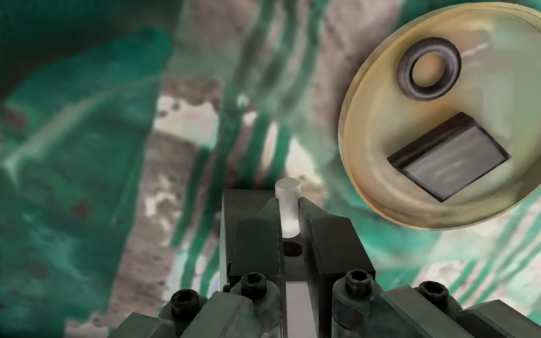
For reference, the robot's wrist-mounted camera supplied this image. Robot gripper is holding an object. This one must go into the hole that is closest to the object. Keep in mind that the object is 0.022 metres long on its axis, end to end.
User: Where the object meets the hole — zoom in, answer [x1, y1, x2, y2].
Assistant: [230, 180, 380, 330]
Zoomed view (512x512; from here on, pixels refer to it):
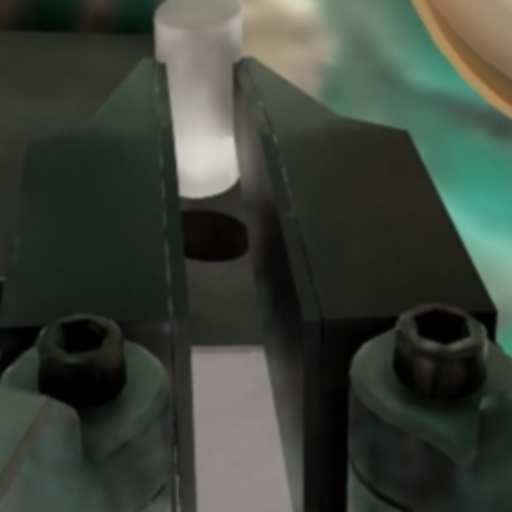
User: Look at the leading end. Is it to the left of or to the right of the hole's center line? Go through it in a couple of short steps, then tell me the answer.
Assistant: Leading end at (200, 176), hole at (205, 234)
Gap along the axis ≈ 10.2 mm
Pushed straight in, it lands at (188, 246)
Its miss has a component of 14.8 px to the left
Scale that way ≈ 8.33 px/mm
Offset = 14.8 / 8.33 = 1.8 mm
Answer: Left
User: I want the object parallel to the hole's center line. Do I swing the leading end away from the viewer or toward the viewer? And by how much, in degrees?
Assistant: Toward, 3°
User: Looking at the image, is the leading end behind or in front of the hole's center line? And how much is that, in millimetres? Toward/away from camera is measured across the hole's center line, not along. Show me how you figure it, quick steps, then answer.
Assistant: Leading end at (200, 176), hole at (205, 234)
Gap along the axis ≈ 10.2 mm
Pushed straight in, it lands at (188, 246)
Its miss has a component of 15.3 px toward the viewer
Scale that way ≈ 5.19 px/mm
Offset = 15.3 / 5.19 = 2.9 mm
Answer: In front, 2.9 mm
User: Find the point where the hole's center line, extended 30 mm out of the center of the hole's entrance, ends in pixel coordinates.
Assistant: (243, 18)
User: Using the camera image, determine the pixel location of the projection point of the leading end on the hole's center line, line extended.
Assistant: (217, 165)
